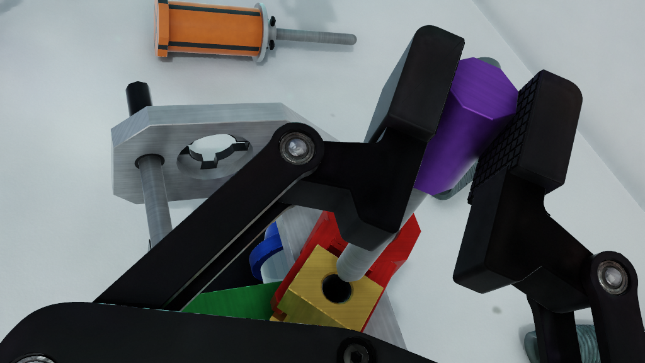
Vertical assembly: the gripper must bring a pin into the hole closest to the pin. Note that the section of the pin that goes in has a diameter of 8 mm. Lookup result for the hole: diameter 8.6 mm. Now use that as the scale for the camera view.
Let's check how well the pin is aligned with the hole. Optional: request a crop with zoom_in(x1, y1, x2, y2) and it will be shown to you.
zoom_in(290, 220, 410, 340)
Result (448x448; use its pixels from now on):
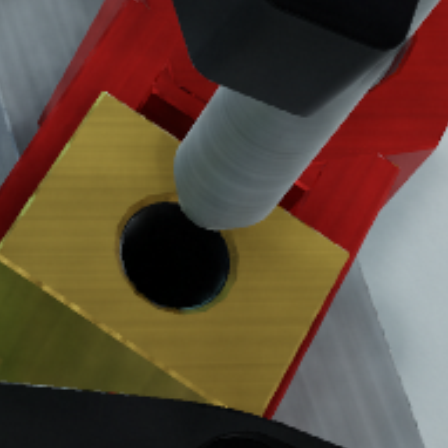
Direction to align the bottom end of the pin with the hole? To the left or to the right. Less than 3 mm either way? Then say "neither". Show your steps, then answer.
Leading end at (210, 198), hole at (176, 253)
Gap along the axis ≈ 14.8 mm
Pushed straight in, it lands at (150, 279)
Its miss has a component of 26.2 px to the left
Scale that way ≈ 12.25 px/mm
Offset = 26.2 / 12.25 = 2.1 mm
So: neither
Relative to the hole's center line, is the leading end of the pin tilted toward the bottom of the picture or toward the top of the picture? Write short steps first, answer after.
Leading end at (210, 198)
10 mm back along its center line: (253, 139)
If it were straight, that would be at (256, 136)
The difference has a component of 3.4 px toward the bottom of the picture
At about 12.92 px/mm, that's 3.4 / 12.92 = 0.3 mm
Its top leans asin(0.3 / 10) = 2° that way, so its leading end points toward the top of the picture
So: up
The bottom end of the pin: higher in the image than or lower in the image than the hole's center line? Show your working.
Leading end at (210, 198), hole at (176, 253)
Gap along the axis ≈ 14.8 mm
Pushed straight in, it lands at (150, 279)
Its miss has a component of 29.2 px toward the bottom of the picture
Scale that way ≈ 11.8 px/mm
Offset = 29.2 / 11.8 = 2.5 mm
So: lower
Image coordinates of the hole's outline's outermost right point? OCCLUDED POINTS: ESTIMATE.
(229, 260)
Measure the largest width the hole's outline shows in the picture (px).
113 px
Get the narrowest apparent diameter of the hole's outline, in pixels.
97 px
